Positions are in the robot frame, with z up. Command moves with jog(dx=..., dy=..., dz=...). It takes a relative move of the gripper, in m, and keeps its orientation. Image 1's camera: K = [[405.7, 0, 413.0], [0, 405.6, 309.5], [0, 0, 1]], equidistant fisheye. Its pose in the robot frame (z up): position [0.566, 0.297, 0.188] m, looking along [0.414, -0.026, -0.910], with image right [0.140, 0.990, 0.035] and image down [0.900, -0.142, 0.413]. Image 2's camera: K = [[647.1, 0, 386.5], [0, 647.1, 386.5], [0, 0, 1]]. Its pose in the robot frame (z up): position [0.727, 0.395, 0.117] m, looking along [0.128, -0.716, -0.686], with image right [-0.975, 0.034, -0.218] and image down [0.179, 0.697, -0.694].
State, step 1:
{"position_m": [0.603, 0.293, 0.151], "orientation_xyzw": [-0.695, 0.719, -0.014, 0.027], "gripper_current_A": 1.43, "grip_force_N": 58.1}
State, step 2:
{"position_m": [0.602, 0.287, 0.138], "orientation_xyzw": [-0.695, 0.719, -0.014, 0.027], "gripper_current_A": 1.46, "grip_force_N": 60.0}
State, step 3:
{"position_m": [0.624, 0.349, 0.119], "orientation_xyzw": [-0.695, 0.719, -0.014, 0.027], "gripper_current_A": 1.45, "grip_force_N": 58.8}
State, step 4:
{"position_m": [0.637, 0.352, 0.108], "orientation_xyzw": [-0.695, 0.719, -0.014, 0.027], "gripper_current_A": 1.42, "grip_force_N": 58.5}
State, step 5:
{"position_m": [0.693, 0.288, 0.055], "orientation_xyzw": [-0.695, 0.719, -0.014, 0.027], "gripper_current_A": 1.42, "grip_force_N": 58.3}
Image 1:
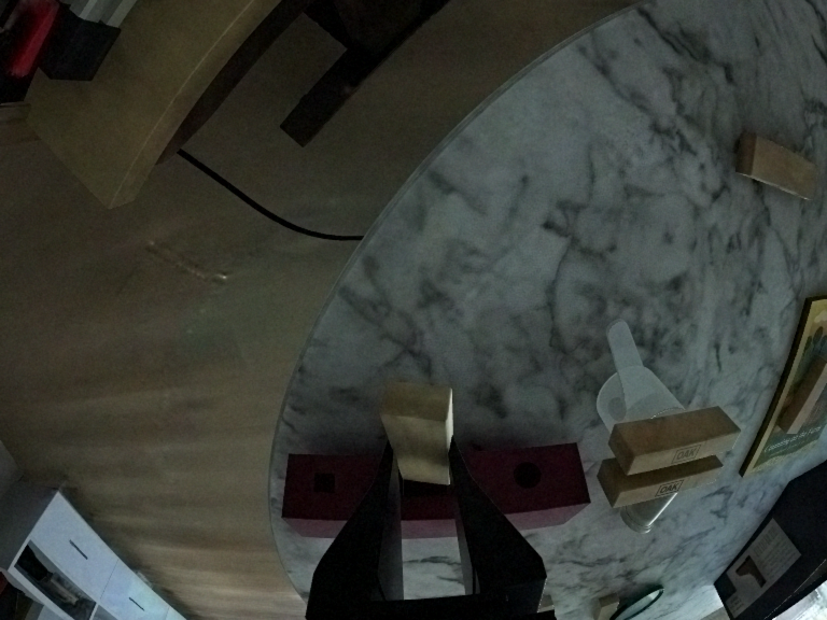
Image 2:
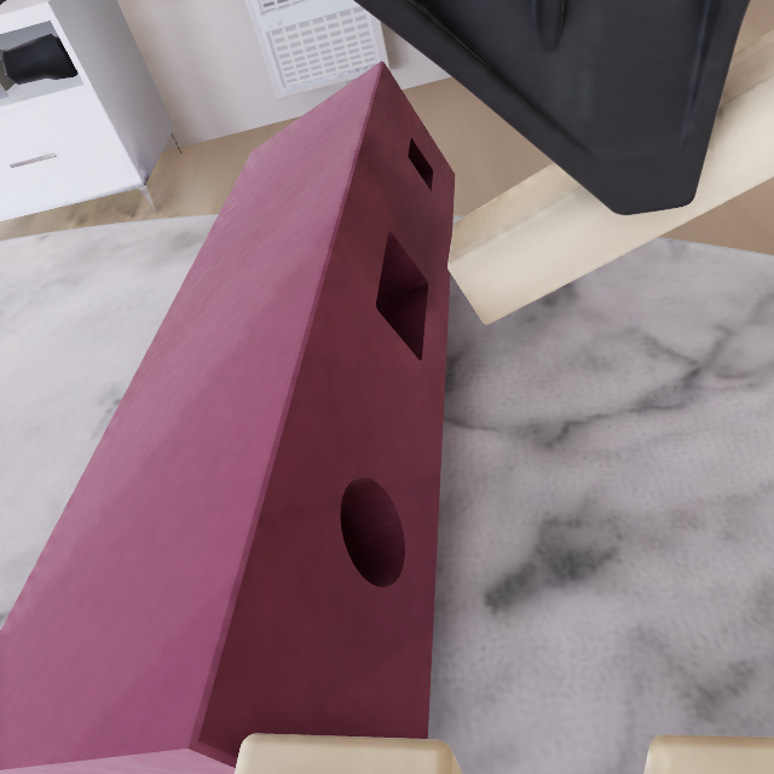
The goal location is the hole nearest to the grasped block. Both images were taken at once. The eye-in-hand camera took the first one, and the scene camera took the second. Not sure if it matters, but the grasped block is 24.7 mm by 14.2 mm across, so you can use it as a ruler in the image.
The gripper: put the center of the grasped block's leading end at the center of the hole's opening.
jog(dx=0.013, dy=-0.002, dz=-0.003)
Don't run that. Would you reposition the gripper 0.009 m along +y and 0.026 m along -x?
jog(dx=-0.026, dy=0.009, dz=0.000)
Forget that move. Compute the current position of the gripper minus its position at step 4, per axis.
[0.056, -0.064, -0.053]
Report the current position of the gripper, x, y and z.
[0.693, 0.288, 0.055]
